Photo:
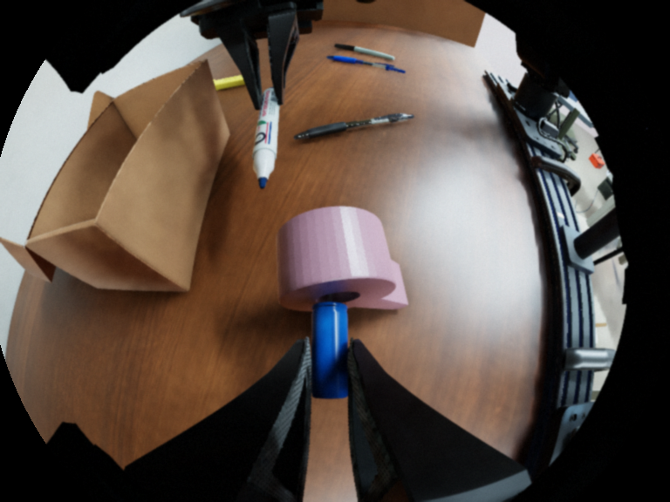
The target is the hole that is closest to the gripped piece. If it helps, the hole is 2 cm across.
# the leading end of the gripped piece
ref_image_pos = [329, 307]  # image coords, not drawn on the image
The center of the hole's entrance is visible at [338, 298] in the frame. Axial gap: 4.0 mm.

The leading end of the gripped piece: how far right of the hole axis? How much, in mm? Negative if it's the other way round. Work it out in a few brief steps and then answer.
Leading end at [329, 307], hole at [338, 298]
Gap along the axis ≈ 4.0 mm
Pushed straight in, it lands at [328, 298]
Its miss has a component of 9.8 px left
Scale that way ≈ 2.3 px/mm
Offset = 9.8 / 2.3 = 4.3 mm
=> -4.3
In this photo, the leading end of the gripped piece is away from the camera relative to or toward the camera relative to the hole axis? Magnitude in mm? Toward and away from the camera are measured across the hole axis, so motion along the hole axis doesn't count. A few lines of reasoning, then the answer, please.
Leading end at [329, 307], hole at [338, 298]
Gap along the axis ≈ 4.0 mm
Pushed straight in, it lands at [328, 298]
Its miss has a component of 1.5 px toward the camera
Scale that way ≈ 0.56 px/mm
Offset = 1.5 / 0.56 = 2.7 mm
=> toward, 2.7 mm
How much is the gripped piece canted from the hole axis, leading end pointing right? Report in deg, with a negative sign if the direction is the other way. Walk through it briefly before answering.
Leading end at [329, 307]
30 mm back along its center line: [329, 378]
If it were straight, that would be at [339, 377]
The difference has a component of 9.0 px left
At about 2.52 px/mm, that's 9.0 / 2.52 = 3.6 mm
Its rear end leans asin(3.6 / 30) = 7° that way, so its leading end points right
=> +7
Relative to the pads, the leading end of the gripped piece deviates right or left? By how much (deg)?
right, 1°
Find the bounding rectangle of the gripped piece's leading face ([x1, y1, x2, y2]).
[311, 301, 347, 311]
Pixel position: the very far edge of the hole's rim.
[338, 303]
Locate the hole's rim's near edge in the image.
[337, 292]
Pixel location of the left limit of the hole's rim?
[315, 301]
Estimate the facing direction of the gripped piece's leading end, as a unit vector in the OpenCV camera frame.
[-0.01, -0.87, 0.50]
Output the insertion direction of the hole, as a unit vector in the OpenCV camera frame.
[-0.13, -0.89, 0.43]
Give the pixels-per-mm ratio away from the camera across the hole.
0.5
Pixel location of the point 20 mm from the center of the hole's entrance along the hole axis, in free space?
[344, 343]
